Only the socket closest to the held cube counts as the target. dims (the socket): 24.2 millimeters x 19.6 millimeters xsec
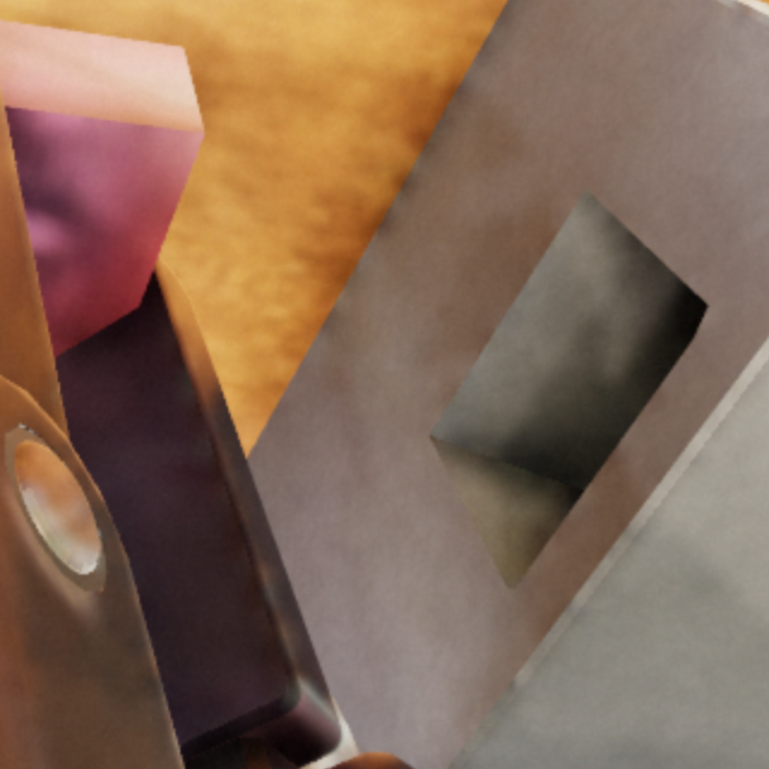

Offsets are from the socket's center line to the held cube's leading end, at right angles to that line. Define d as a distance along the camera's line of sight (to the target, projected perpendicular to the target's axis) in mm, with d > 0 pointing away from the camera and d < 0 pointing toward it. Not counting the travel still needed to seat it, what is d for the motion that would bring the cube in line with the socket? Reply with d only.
-2.4

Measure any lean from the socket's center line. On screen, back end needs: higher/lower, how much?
Higher, 4°

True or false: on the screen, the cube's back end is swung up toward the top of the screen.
False

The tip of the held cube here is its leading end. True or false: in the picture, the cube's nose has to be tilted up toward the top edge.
False

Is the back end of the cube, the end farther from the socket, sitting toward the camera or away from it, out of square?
Away from it
